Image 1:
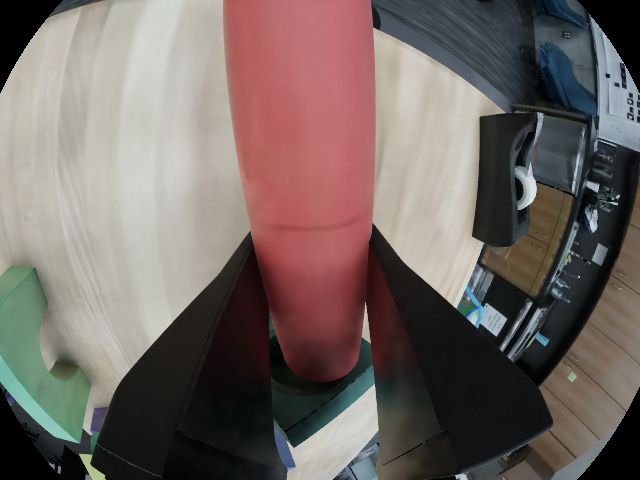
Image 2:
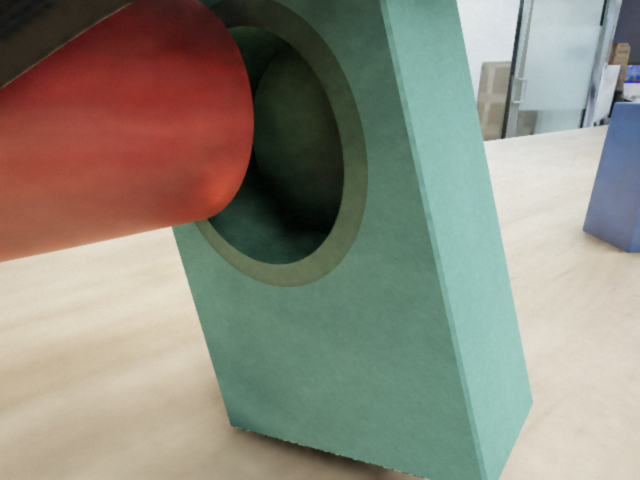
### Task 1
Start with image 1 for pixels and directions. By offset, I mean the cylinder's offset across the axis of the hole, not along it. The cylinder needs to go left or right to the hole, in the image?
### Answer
Left
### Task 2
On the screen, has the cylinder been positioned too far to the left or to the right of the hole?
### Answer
It has been positioned too far to the right.
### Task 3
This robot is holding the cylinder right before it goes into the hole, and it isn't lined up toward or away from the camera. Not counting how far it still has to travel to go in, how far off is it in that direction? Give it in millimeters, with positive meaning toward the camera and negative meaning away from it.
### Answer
+4.5 mm
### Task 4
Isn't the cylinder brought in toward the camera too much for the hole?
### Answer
Yes
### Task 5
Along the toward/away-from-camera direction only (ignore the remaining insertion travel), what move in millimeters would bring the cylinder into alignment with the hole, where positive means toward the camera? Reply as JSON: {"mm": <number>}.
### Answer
{"mm": -4.5}
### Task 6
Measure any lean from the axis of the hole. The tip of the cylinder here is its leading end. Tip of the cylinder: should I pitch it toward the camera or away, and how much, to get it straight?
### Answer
Toward, 5°
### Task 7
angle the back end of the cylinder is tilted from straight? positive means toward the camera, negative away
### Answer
+5°
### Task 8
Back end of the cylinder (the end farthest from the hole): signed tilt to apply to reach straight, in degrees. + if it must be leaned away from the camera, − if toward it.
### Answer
5°
